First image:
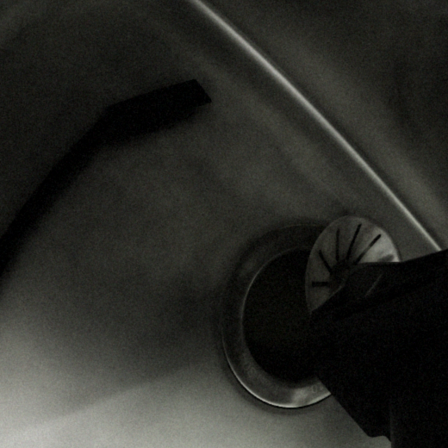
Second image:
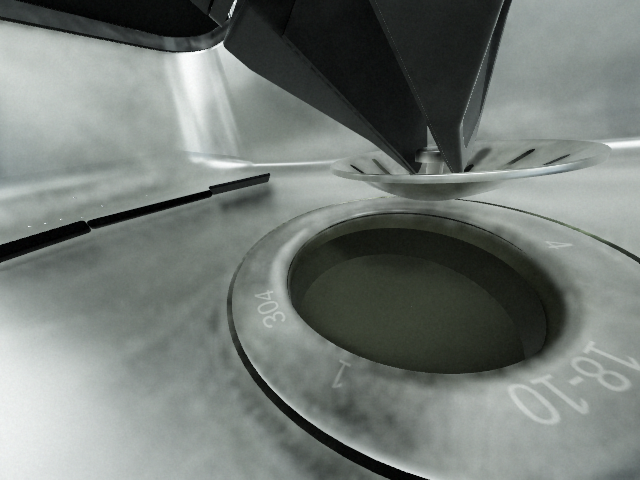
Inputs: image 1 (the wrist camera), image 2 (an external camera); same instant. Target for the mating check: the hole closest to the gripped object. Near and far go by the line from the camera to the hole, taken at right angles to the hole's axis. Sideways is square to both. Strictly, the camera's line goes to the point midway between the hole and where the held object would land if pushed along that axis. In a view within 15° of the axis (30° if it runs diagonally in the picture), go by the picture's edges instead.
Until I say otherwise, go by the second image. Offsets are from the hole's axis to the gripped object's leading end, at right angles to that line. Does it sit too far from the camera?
Yes.

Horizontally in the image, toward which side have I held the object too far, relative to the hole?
The right.
